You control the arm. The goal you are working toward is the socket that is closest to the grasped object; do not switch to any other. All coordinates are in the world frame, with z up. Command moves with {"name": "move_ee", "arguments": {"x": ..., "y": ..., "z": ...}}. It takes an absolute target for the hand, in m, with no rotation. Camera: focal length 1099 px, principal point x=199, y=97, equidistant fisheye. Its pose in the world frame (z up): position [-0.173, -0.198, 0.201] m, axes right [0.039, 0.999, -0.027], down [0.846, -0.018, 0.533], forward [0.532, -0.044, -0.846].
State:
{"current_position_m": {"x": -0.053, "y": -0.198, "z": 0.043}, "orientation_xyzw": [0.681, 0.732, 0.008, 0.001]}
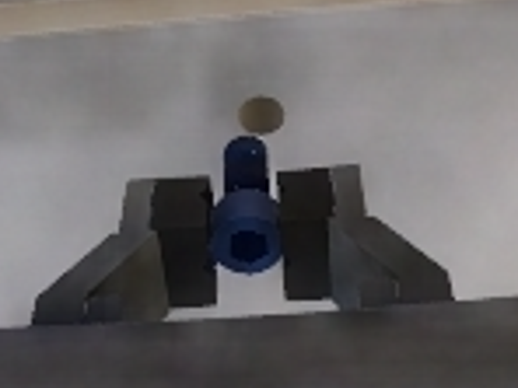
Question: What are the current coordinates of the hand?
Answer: {"x": -0.053, "y": -0.198, "z": 0.043}
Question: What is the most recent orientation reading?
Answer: [0.681, 0.732, 0.008, 0.001]
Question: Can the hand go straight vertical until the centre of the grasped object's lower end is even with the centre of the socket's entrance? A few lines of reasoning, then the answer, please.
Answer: Now at {"x": -0.053, "y": -0.198, "z": 0.043}
Move by {"x": 0.000, "y": 0.000, "z": -0.010}
x: -0.053 + 0.000 = -0.053
y: -0.198 + 0.000 = -0.198
z: 0.043 - 0.010 = 0.033
=> {"name": "move_ee", "arguments": {"x": -0.053, "y": -0.198, "z": 0.033}}
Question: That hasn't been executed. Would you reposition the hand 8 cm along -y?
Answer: {"name": "move_ee", "arguments": {"x": -0.053, "y": -0.278, "z": 0.043}}
